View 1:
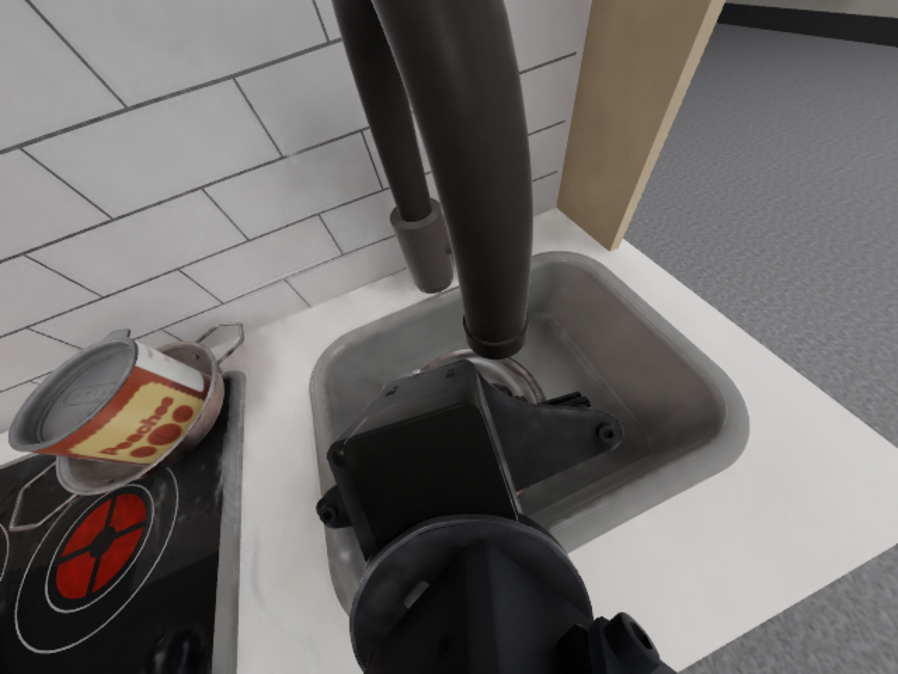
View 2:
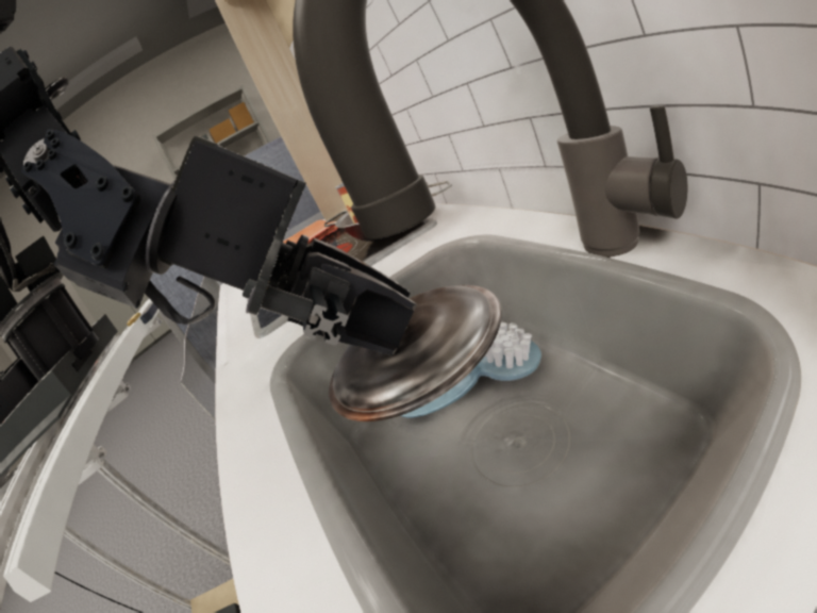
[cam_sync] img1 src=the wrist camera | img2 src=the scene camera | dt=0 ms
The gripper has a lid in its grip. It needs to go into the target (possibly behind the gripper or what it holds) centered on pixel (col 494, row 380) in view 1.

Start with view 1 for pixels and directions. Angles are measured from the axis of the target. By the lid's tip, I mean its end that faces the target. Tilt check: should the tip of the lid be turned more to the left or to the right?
left
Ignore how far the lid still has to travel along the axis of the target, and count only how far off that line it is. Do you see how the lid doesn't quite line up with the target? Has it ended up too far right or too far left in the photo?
It's ended up too far left.
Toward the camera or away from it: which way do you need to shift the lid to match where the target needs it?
Away
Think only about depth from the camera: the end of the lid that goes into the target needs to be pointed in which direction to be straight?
Toward the camera
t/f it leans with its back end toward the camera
true
